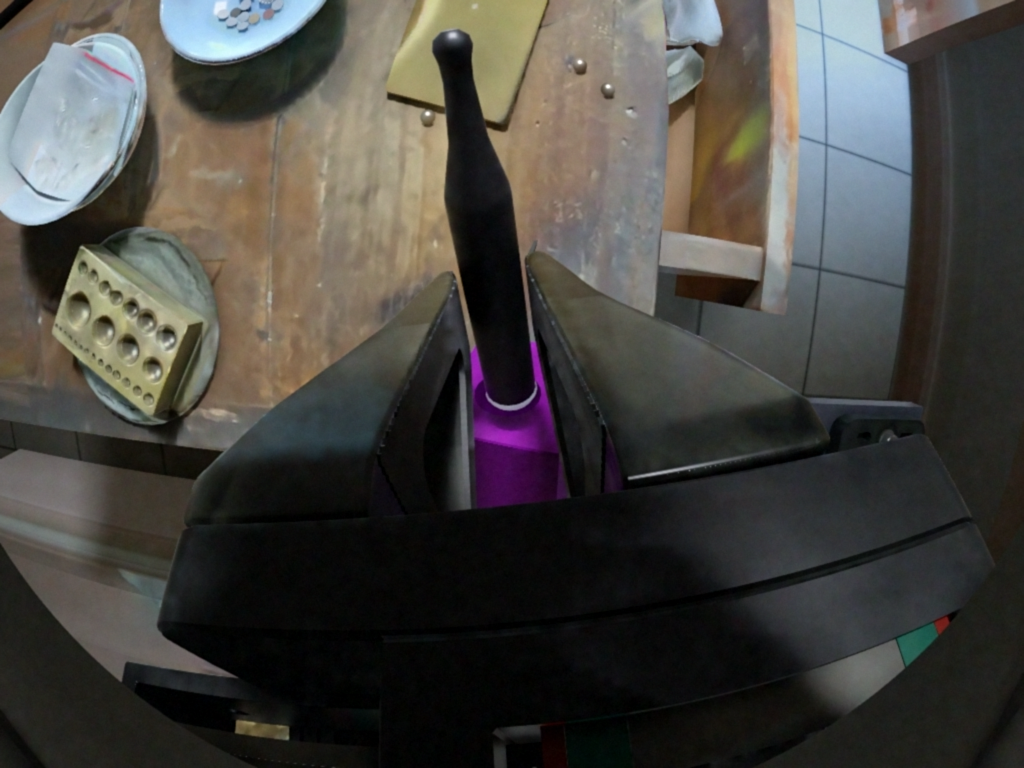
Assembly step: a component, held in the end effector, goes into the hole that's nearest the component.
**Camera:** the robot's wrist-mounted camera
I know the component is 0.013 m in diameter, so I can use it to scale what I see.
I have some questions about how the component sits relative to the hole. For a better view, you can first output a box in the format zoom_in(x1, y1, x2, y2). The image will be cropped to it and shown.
zoom_in(330, 160, 670, 500)
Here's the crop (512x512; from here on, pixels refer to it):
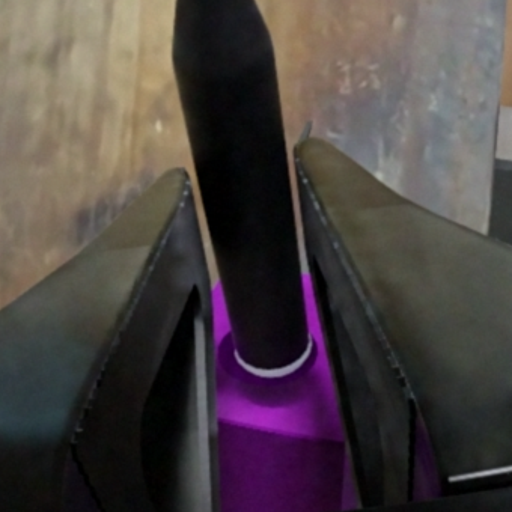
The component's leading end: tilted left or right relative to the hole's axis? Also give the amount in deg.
Right, 5°
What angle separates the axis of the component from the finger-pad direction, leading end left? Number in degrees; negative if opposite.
0
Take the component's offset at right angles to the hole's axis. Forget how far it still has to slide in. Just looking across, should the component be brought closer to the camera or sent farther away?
farther away
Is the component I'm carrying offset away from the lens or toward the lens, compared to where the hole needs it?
It's offset toward the lens.
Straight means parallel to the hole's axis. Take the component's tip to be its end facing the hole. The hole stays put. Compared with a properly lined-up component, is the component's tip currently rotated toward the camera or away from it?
The tip is rotated 7° away from the camera.
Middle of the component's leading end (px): x=274, y=354
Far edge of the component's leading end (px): x=273, y=328
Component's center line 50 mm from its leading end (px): x=231, y=103
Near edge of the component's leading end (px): x=275, y=381
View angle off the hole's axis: 48°
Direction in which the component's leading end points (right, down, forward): [0.11, 0.66, 0.74]
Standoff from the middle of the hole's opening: 7.7 mm
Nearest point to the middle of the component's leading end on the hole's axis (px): x=266, y=318
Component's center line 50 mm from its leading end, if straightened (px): x=265, y=79
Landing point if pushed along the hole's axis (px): x=275, y=386
